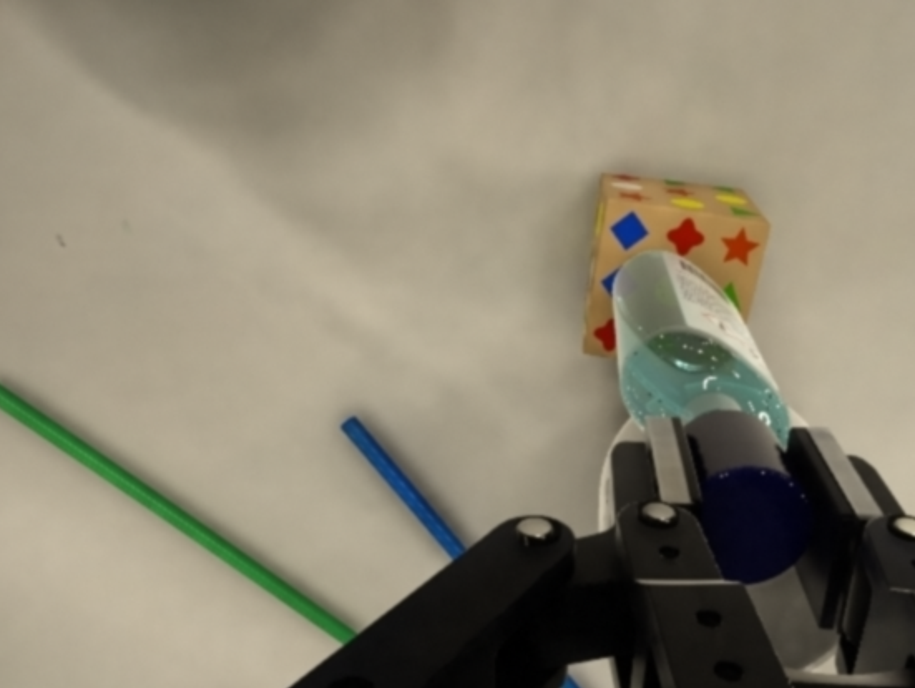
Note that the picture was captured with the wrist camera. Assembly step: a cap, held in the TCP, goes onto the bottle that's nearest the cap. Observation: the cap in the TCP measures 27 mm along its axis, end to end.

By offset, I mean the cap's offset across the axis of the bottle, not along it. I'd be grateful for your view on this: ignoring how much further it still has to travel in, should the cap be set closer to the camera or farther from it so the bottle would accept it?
farther
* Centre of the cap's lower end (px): [722, 462]
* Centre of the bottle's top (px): [711, 422]
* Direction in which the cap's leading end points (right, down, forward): [0.00, -0.45, 0.89]

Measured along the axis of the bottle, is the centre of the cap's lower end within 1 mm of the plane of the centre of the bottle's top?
No
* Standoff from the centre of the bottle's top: 32 mm
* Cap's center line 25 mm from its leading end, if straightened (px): [743, 526]
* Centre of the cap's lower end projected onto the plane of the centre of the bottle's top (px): [703, 400]
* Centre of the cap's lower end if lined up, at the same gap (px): [732, 486]
